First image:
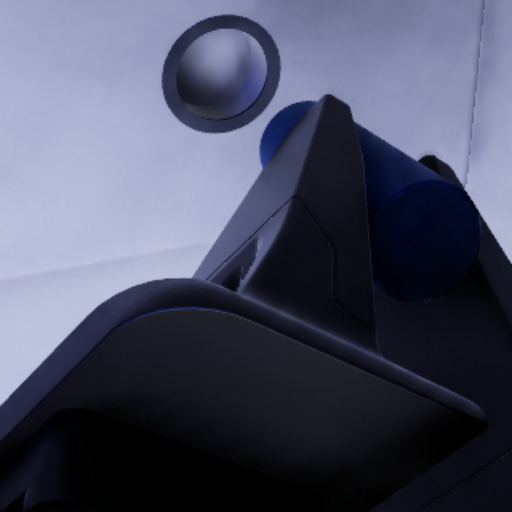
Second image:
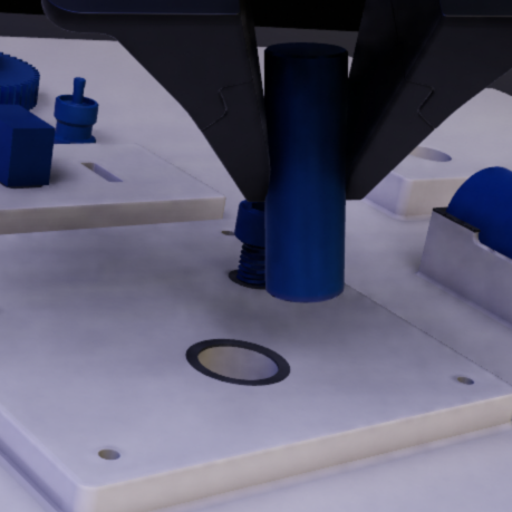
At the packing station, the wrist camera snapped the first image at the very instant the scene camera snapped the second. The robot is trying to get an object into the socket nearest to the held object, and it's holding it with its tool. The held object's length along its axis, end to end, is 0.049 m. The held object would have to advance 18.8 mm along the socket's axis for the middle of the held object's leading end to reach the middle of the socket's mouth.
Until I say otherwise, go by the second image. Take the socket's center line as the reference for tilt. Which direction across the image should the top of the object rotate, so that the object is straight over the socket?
Right
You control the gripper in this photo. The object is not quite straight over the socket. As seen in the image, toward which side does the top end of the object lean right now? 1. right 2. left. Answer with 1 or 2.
2
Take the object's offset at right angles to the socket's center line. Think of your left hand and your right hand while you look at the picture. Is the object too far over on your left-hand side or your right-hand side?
It's too far over on the right-hand side.
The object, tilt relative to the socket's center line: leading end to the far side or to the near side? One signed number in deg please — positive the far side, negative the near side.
-1
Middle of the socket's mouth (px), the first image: (223, 75)
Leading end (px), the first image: (305, 146)
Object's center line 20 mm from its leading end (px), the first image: (346, 179)
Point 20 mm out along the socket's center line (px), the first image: (266, 112)
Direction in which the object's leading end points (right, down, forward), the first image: [-0.41, -0.20, 0.89]
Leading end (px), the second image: (304, 290)
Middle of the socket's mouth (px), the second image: (238, 361)
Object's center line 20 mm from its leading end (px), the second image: (305, 195)
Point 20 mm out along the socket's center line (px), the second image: (254, 273)
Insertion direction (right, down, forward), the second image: [-0.21, 0.91, 0.37]
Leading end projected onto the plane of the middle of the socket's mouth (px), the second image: (288, 371)
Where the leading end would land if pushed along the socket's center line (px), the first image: (262, 110)
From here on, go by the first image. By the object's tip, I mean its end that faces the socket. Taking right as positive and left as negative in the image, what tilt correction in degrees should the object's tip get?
-6°
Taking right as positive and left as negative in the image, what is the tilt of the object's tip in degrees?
6°
